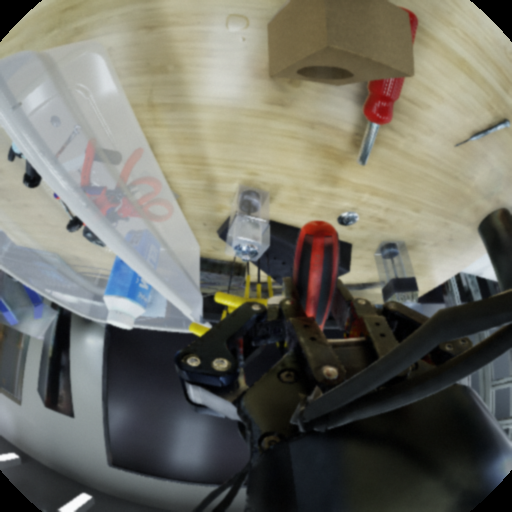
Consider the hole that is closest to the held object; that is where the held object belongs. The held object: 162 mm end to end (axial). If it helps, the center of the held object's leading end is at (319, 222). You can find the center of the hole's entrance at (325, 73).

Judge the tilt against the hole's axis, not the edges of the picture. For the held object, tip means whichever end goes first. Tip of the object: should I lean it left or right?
Right.
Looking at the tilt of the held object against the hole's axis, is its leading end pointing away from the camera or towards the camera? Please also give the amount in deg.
Away, 7°
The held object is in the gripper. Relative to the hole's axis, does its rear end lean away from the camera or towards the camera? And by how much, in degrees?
Towards, 7°
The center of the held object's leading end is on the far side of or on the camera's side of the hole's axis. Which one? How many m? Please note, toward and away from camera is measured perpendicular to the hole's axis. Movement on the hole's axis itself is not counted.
Can't tell exactly from this view: probably between 0.009 m to the camera's side and 0.001 m to the far side. A closer look or another angle would help.
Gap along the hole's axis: 0.090 m
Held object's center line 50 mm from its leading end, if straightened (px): (311, 287)
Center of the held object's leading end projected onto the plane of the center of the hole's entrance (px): (324, 71)
